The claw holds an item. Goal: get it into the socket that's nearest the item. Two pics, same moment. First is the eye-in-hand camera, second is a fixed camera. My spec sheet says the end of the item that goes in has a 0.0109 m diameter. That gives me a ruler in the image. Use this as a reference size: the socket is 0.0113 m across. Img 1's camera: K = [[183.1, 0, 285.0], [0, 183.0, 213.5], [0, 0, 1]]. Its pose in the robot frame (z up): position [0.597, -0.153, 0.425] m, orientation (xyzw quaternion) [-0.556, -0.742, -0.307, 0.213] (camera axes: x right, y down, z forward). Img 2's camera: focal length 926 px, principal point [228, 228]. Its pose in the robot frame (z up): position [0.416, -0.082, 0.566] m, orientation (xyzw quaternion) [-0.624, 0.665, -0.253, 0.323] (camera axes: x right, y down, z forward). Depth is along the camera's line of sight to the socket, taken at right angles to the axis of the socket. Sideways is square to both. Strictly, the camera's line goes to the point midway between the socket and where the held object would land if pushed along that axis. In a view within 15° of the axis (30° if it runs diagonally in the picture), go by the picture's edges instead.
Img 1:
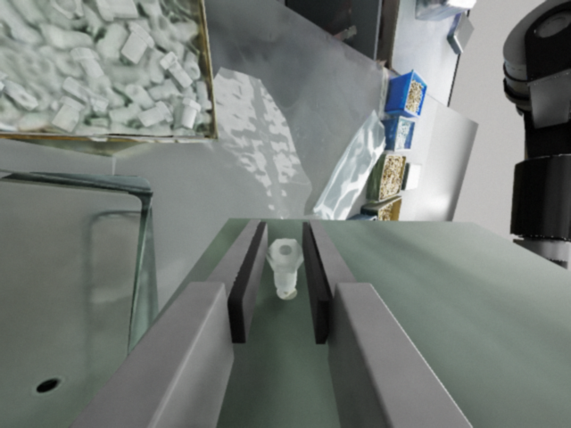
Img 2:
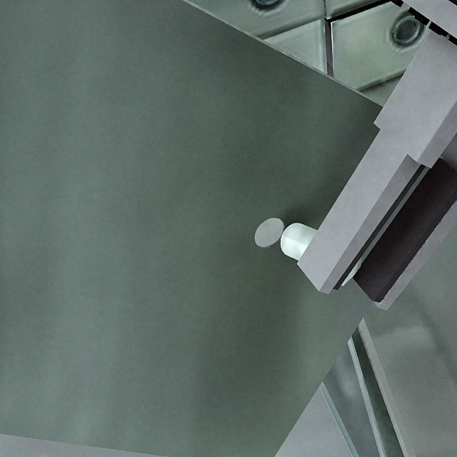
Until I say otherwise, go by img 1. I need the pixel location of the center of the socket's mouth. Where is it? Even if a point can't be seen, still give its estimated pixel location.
[286, 291]
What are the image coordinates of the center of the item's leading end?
[285, 282]
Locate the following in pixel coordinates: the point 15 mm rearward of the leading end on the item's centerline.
[285, 264]
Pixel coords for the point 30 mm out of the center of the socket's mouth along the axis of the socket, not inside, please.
[287, 245]
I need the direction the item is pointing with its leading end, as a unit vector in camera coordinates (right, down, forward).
[0.00, 0.78, 0.62]
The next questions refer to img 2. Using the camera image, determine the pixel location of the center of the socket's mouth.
[269, 233]
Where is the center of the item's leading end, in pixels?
[292, 239]
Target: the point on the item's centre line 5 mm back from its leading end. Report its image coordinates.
[302, 243]
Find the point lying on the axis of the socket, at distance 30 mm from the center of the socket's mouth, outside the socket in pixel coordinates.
[318, 280]
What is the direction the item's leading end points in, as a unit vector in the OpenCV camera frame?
[-0.56, -0.25, 0.79]
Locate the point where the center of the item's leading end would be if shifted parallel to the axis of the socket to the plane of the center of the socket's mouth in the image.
[277, 224]
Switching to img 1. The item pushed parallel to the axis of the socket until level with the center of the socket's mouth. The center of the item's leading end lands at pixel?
[285, 296]
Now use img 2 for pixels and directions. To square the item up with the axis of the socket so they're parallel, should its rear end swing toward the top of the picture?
no
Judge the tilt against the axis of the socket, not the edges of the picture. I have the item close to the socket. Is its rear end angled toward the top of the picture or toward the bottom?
Top
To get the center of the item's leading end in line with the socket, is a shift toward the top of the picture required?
no
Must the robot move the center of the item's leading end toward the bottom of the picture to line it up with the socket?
yes
